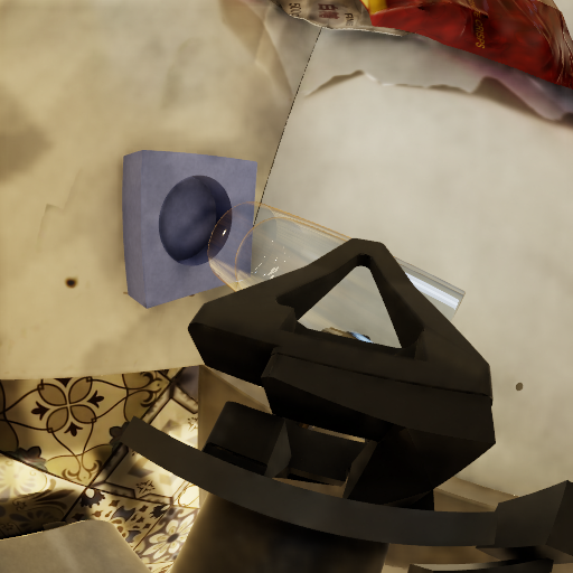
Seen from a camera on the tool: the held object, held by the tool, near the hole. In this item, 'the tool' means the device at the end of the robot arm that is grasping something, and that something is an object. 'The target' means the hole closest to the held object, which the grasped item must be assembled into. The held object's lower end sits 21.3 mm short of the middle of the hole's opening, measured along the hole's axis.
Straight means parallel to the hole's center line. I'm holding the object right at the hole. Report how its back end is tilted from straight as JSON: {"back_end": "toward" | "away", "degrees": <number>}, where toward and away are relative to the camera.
{"back_end": "toward", "degrees": 3}
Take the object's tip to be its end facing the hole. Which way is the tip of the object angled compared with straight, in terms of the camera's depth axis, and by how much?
Away from the camera, 3°
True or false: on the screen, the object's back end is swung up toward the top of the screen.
False
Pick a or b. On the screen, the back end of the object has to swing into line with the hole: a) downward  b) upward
b
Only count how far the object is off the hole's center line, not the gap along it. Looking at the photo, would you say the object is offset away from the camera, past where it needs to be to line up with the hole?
Yes
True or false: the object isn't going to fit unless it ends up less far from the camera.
True
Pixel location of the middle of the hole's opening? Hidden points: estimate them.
(198, 221)
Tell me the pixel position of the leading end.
(243, 242)
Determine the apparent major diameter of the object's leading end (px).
85 px
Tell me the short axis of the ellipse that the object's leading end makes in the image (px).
61 px
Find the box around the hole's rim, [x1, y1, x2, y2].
[158, 175, 232, 265]
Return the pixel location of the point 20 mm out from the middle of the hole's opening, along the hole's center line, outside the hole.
(219, 224)
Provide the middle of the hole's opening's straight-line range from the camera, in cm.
17.9 cm
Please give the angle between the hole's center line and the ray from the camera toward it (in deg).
37°
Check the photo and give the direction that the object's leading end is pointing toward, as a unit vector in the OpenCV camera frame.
[-0.71, -0.45, 0.55]
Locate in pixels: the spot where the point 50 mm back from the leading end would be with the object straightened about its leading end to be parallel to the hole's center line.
(310, 258)
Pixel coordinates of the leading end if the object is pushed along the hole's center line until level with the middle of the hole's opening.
(221, 237)
